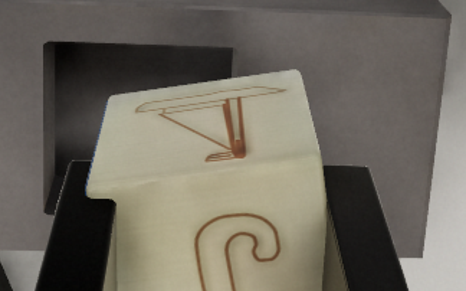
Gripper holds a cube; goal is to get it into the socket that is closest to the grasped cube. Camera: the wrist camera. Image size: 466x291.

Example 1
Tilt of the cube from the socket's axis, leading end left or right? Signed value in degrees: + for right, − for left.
1
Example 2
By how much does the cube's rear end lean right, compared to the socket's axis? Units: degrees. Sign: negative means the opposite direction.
-1
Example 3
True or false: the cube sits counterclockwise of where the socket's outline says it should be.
True.
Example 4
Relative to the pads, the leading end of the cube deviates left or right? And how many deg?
right, 1 degree
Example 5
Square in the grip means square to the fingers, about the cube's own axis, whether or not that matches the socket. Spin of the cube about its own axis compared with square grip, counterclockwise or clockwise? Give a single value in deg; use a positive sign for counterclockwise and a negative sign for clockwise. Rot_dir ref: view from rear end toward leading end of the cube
10
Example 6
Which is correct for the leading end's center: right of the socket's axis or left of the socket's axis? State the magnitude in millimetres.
right, 13 mm
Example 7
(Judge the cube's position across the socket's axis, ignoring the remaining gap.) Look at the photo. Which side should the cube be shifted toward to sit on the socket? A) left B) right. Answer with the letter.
A
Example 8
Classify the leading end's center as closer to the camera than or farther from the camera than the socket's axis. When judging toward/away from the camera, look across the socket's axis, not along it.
closer
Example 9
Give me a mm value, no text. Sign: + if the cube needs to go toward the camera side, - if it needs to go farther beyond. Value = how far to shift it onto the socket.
-1
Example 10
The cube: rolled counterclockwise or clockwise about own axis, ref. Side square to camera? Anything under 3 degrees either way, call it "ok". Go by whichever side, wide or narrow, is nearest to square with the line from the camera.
counterclockwise
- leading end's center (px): (217, 166)
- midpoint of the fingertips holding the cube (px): (217, 219)
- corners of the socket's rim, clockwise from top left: (43, 40), (238, 47), (228, 219), (43, 215)
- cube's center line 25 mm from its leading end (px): (218, 254)
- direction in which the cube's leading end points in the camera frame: [-0.04, -0.30, 0.95]
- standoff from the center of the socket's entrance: 14 mm
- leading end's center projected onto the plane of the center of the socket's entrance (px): (214, 130)
